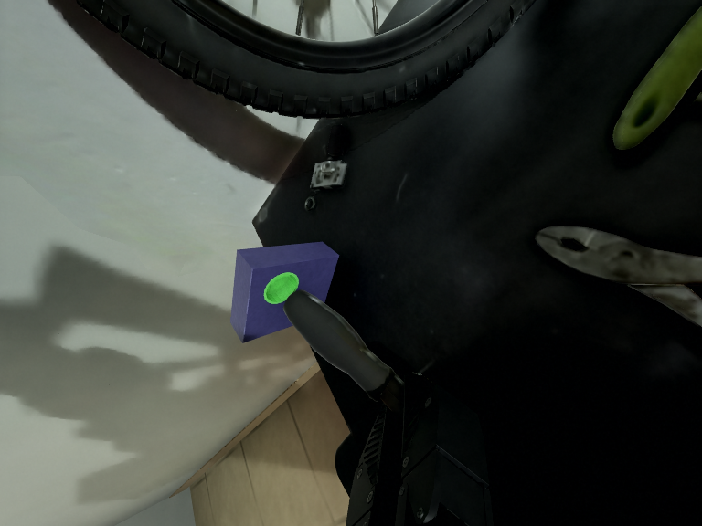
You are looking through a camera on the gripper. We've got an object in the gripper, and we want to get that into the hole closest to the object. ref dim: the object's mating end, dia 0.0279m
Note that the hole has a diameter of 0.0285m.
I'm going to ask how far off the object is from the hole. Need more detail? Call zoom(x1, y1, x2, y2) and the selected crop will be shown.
zoom(240, 250, 390, 400)
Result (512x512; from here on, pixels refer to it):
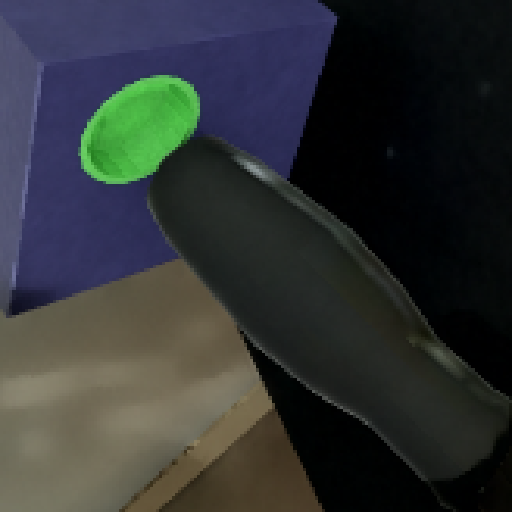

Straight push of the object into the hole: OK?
No. Swing the object's rear end 3° to the left and 7° toward the viewer, pivoting on its leading end. Move the object 1 mm to the left and 10 mm toward the viewer. Then push it straight in.
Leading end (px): (176, 163)
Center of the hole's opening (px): (142, 130)
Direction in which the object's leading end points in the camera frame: [-0.71, -0.55, 0.44]
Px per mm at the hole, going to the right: 4.1
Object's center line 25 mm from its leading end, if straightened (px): (230, 225)
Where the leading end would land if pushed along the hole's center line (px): (163, 147)
